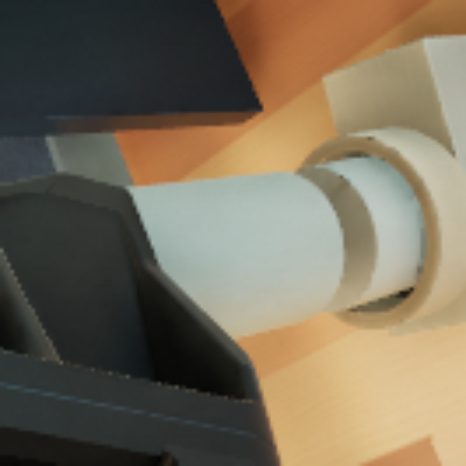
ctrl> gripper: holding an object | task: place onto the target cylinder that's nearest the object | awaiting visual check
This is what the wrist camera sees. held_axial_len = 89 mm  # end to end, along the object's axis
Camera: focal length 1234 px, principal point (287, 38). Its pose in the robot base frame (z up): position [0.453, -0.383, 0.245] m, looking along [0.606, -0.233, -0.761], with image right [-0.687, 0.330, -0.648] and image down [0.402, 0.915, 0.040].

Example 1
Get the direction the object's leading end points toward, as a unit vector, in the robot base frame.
[0.03, 0.05, -1.00]
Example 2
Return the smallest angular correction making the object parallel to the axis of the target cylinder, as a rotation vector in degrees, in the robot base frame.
[-3, 1, 0]
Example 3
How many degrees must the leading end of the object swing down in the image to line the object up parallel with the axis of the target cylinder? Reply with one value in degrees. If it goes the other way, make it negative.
-2.8
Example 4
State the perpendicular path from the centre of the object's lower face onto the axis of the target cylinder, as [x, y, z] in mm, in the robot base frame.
[-0.5, 0.3, 0.0]
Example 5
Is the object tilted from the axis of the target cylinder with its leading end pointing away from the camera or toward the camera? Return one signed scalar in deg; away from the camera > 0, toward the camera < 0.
+1.1
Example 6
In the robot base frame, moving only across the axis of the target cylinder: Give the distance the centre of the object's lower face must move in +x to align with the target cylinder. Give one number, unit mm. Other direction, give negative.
0
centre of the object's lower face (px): (285, 246)
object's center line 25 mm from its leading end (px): (193, 263)
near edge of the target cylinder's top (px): (375, 224)
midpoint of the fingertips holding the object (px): (54, 267)
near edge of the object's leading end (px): (342, 231)
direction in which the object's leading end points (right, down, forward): [0.65, 0.01, 0.76]
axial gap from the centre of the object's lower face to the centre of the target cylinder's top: 9 mm
